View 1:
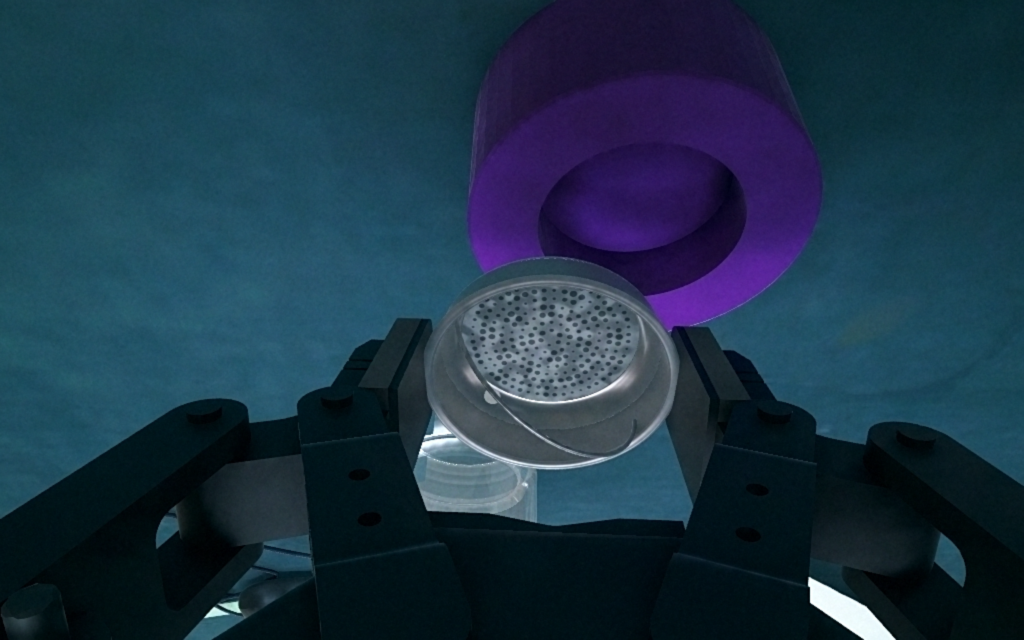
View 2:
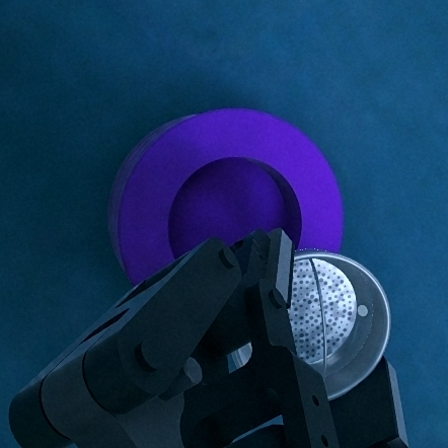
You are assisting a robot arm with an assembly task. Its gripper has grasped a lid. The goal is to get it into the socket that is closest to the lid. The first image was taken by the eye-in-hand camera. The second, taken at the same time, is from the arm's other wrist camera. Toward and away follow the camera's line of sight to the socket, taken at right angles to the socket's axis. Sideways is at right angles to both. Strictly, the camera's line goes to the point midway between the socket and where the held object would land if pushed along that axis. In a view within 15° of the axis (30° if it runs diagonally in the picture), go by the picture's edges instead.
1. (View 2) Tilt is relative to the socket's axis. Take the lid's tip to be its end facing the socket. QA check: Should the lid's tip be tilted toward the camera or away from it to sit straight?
The tip should be tilted 2° toward the camera.
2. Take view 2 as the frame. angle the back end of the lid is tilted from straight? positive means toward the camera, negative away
+2°
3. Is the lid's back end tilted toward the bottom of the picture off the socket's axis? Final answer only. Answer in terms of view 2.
Yes
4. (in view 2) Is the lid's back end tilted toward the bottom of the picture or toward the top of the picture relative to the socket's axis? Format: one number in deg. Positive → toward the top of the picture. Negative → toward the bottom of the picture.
-12
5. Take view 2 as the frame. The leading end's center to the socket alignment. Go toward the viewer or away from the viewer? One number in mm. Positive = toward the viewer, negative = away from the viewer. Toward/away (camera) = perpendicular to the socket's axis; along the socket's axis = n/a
21
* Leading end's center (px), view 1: (550, 336)
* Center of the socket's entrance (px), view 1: (640, 227)
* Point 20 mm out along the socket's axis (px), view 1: (648, 283)
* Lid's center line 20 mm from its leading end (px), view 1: (549, 401)
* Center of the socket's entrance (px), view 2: (237, 226)
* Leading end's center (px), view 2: (301, 311)
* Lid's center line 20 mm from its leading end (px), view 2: (316, 338)
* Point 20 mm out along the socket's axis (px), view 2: (252, 233)
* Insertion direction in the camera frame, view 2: [-0.31, -0.09, 0.95]
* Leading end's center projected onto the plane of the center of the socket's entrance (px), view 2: (261, 285)
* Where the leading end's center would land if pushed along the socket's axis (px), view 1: (546, 204)
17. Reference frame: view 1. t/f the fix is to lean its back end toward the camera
false
